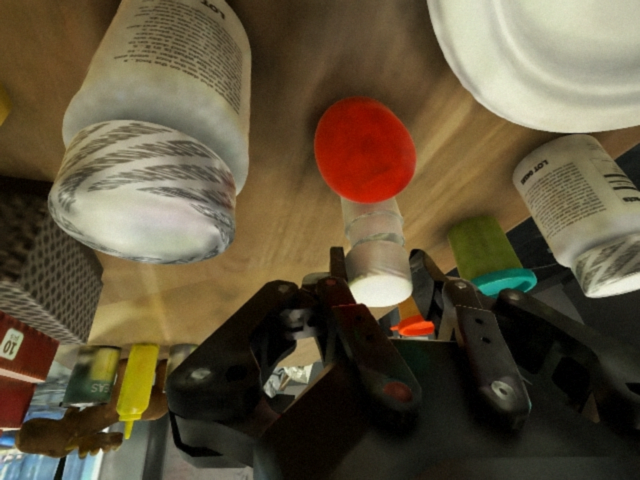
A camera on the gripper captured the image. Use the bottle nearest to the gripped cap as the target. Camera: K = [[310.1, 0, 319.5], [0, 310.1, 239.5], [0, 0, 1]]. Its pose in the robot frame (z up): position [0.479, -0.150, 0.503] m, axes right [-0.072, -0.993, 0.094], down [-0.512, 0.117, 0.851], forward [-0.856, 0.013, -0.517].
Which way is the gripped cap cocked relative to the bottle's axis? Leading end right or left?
Right
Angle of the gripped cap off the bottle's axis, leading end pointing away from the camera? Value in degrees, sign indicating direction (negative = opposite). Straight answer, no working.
9
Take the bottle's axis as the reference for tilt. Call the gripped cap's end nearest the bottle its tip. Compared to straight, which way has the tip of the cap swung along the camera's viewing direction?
Away from the camera
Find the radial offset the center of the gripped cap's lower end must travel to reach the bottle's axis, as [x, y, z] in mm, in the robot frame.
[-2.6, -3.1, 0.0]
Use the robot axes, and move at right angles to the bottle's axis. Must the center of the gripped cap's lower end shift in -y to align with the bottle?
Yes
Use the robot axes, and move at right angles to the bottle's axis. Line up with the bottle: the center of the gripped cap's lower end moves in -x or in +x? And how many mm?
-x, 2.6 mm
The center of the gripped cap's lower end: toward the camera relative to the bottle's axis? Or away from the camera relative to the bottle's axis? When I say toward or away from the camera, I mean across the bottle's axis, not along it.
Toward
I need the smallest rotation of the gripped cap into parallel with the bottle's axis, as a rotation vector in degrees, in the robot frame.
[6, -8, 0]
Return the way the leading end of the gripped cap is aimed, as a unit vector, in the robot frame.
[-0.13, -0.10, -0.99]
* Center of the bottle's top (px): (378, 247)
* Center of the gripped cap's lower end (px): (375, 259)
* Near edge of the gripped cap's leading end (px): (372, 240)
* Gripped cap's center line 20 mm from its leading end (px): (379, 293)
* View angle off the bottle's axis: 62°
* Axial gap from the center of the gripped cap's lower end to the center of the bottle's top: 8.5 mm
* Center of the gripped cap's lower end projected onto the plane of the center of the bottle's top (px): (373, 245)
